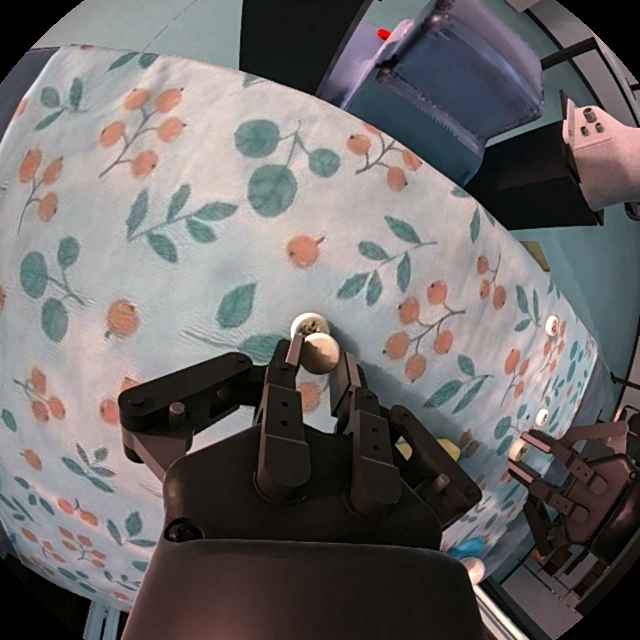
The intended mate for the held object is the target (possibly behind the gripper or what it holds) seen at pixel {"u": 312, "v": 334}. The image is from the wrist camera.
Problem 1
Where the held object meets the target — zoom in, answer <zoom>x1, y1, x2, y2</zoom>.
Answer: <zoom>250, 290, 360, 400</zoom>
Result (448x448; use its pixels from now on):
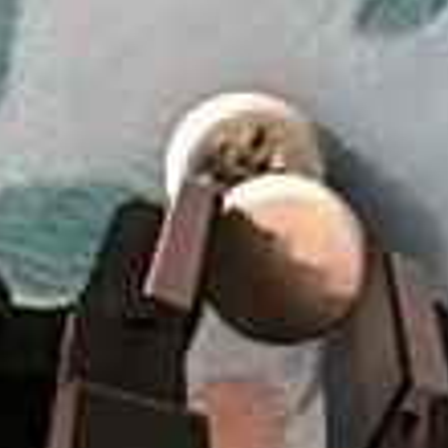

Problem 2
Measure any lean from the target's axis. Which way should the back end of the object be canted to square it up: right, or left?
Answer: It should be canted right.

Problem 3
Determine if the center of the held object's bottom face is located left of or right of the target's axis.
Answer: Right

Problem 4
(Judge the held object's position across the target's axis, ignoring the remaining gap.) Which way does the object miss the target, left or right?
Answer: right

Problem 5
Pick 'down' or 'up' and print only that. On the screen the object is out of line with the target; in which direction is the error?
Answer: down

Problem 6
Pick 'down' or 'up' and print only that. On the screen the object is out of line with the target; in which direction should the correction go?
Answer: up
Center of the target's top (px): [254, 180]
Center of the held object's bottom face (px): [279, 251]
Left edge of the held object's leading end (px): [199, 252]
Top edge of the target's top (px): [253, 102]
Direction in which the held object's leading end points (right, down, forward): [-0.07, -0.17, 0.98]
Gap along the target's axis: 4 mm
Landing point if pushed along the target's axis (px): [273, 243]
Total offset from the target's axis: 11 mm
